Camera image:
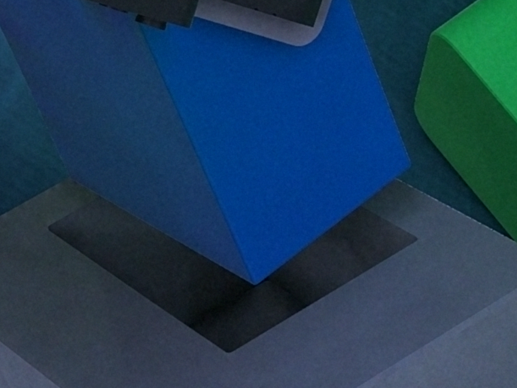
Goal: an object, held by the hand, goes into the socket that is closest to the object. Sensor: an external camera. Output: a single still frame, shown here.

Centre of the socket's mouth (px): (224, 233)

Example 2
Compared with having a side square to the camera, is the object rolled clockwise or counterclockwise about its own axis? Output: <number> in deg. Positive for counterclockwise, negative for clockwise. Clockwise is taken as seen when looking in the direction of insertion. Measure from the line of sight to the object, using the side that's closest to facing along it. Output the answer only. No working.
24
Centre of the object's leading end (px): (234, 173)
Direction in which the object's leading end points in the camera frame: [0.35, 0.78, 0.52]

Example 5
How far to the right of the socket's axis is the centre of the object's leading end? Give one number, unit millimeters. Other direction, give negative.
5.2

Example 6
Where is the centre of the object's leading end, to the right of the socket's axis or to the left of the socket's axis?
Right

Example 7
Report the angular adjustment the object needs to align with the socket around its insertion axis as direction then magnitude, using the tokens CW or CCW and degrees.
CW 2

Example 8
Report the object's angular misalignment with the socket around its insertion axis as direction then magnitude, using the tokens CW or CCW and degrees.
CCW 2

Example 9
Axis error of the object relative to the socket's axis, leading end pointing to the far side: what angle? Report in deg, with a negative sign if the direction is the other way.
3

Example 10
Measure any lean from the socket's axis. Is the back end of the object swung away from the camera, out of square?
No
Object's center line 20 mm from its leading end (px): (199, 89)

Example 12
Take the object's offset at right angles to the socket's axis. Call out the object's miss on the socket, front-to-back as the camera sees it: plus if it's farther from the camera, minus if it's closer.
+3.2 mm

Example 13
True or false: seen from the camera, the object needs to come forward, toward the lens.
True
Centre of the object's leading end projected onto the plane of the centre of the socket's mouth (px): (248, 217)
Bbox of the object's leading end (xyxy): [68, 72, 413, 287]
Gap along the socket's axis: 10.0 mm
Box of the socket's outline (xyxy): [43, 127, 420, 354]

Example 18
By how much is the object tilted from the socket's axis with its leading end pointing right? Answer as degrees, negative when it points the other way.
5
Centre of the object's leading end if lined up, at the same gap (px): (210, 189)
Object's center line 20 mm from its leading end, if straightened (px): (207, 83)
